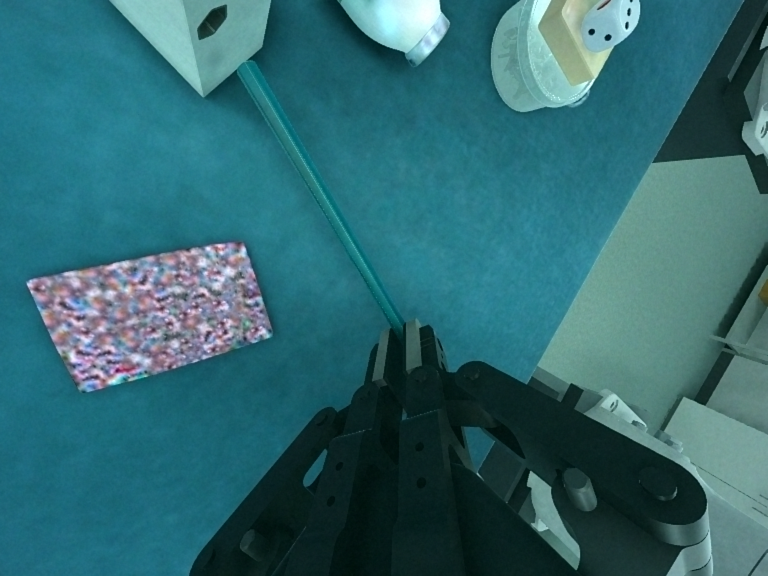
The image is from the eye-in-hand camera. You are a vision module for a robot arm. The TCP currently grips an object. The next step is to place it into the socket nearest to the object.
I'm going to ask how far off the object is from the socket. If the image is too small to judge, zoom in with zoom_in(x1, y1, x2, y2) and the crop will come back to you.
zoom_in(170, 0, 360, 190)
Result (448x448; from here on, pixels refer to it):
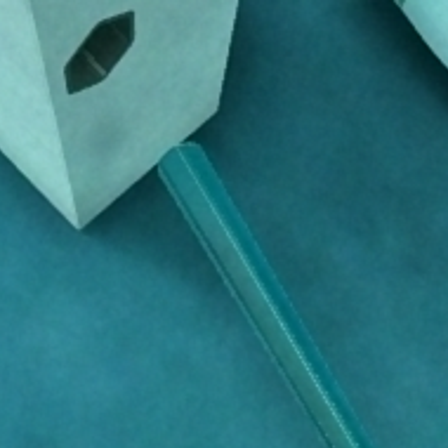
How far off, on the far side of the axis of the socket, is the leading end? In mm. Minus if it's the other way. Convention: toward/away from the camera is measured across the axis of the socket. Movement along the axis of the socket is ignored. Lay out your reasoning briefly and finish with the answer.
Leading end at [176, 155], socket at [100, 53]
Gap along the axis ≈ 9.9 mm
Pushed straight in, it lands at [115, 83]
Its miss has a component of 31.5 px away from the camera
Scale that way ≈ 3.25 px/mm
Offset = 31.5 / 3.25 = 9.7 mm
=> 9.7
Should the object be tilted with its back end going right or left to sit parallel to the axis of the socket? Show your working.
Leading end at [176, 155]
30 mm back along its center line: [296, 358]
If it were straight, that would be at [329, 335]
The difference has a component of 38.6 px left
At about 6.17 px/mm, that's 38.6 / 6.17 = 6.3 mm
Its back end leans asin(6.3 / 30) = 12° that way, so its leading end points right
=> Right
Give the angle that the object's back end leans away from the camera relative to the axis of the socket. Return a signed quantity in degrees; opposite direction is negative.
-7
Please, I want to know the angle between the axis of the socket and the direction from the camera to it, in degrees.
72
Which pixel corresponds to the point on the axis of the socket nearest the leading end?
[167, 133]
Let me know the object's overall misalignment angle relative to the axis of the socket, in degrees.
14
